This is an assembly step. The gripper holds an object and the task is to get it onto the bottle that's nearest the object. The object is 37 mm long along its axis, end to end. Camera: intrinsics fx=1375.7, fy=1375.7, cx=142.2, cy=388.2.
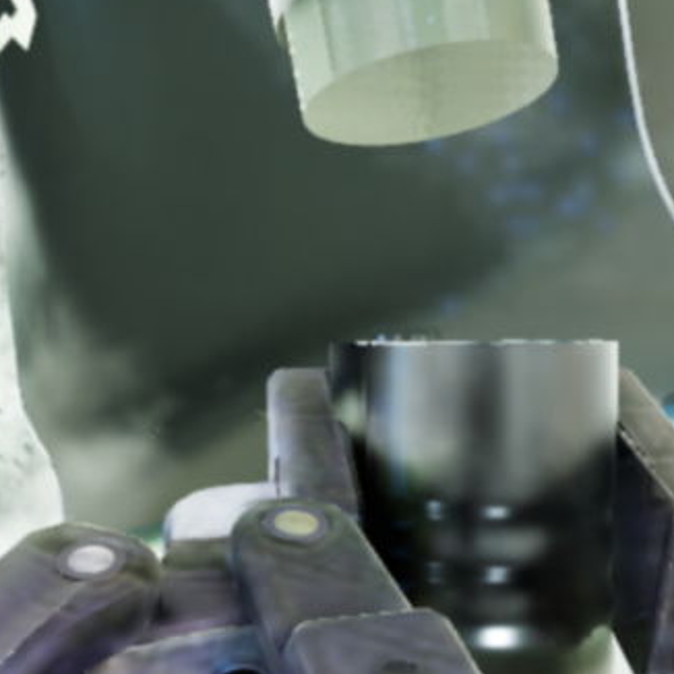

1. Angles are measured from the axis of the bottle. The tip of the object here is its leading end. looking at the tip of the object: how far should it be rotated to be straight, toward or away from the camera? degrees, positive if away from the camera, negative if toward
+11°
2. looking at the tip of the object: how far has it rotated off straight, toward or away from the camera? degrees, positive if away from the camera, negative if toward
-11°
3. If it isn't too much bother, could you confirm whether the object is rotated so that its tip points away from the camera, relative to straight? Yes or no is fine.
No
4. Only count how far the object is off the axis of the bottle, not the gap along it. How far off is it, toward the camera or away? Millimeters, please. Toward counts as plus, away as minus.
-8.0 mm
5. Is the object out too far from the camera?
Yes
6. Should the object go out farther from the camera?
No
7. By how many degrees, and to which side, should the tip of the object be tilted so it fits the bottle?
10° to the left
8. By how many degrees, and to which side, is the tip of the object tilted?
10° to the right
